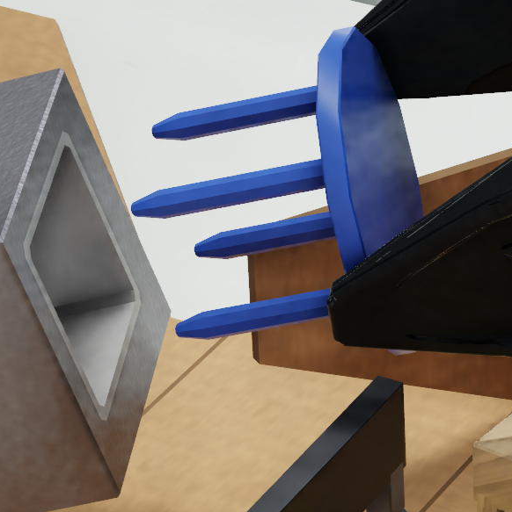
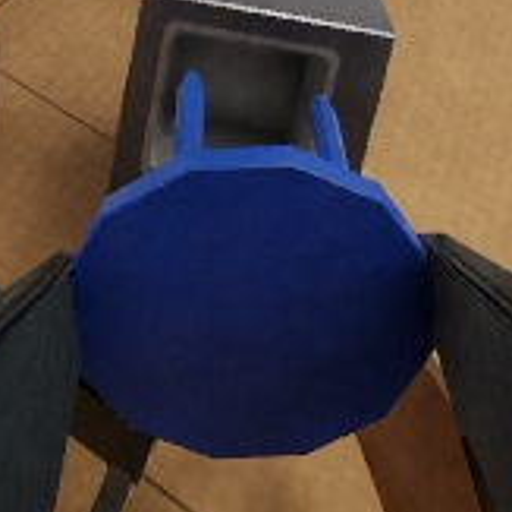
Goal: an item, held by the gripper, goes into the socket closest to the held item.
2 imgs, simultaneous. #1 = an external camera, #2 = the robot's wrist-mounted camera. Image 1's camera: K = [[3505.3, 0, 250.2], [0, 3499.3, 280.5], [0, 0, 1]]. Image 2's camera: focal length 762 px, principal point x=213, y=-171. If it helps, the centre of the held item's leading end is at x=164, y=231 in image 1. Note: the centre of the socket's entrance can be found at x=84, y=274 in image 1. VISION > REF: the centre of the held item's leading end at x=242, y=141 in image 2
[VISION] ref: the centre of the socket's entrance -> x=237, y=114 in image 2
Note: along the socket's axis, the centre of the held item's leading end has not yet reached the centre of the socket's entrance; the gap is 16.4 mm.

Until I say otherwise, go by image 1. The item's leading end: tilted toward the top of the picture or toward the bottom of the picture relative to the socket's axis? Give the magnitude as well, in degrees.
1.8° up
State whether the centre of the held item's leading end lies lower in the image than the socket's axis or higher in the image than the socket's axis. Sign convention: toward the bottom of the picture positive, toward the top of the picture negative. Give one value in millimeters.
-4.2
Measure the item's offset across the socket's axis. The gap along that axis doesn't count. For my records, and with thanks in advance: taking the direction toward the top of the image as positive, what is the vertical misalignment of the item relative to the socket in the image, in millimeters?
+4.2 mm
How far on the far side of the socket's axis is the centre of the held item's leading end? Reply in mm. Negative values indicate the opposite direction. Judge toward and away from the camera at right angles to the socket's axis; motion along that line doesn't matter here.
-2.6
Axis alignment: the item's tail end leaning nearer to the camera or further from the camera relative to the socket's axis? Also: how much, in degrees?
3.5° further
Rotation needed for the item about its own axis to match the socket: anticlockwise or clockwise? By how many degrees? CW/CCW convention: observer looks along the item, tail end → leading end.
0.9° anticlockwise
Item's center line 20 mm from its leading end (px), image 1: x=280, y=209
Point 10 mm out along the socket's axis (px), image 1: x=139, y=262
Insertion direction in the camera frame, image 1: [-0.93, 0.20, 0.31]
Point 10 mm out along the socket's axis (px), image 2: x=237, y=143
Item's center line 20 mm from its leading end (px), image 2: x=246, y=223
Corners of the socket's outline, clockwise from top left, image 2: x=173, y=28, x=331, y=57, x=299, y=196, x=147, y=168
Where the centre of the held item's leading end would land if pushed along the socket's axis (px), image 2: x=241, y=93
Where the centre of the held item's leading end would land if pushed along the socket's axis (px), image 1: x=73, y=251
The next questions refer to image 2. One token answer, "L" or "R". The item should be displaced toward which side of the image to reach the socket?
L
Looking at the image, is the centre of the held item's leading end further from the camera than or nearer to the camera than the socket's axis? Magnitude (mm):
4.8 mm nearer
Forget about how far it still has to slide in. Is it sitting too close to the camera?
Yes
